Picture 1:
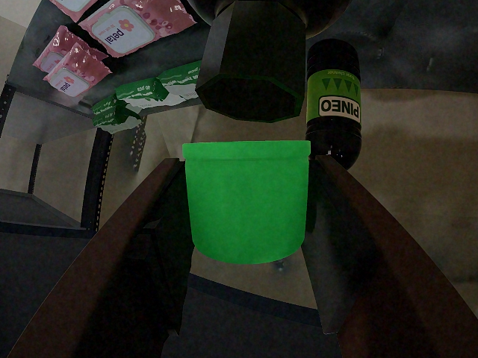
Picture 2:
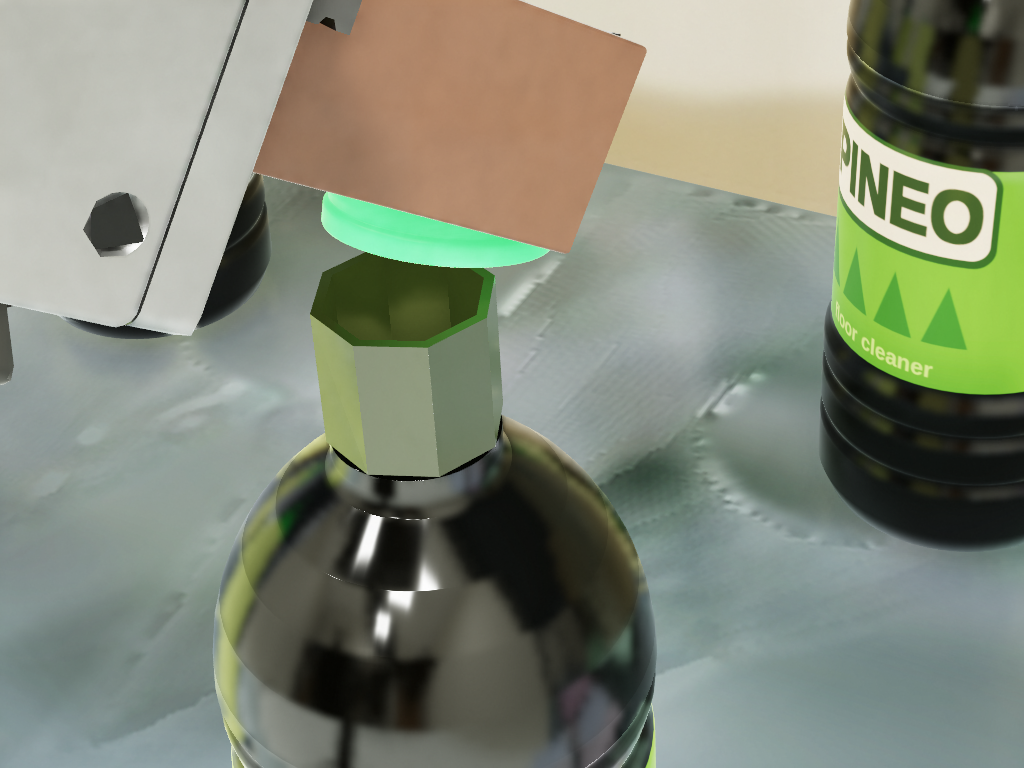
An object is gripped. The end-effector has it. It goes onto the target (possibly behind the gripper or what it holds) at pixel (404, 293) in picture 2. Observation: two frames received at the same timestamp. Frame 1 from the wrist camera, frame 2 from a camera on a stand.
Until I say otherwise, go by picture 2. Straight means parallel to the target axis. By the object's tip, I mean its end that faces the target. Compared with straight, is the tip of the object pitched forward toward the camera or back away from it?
The tip is pitched forward toward the camera.

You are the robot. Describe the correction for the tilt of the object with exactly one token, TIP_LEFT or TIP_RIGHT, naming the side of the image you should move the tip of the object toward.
TIP_RIGHT

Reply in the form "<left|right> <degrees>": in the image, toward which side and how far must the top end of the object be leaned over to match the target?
left 10.1

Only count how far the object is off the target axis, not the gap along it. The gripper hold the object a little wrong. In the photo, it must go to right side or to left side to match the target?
Left side

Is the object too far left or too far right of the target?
right

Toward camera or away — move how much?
3 mm toward the camera.

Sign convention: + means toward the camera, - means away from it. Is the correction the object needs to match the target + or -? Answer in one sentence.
The correction is +.

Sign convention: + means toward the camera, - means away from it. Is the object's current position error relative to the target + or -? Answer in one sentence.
The error is -.
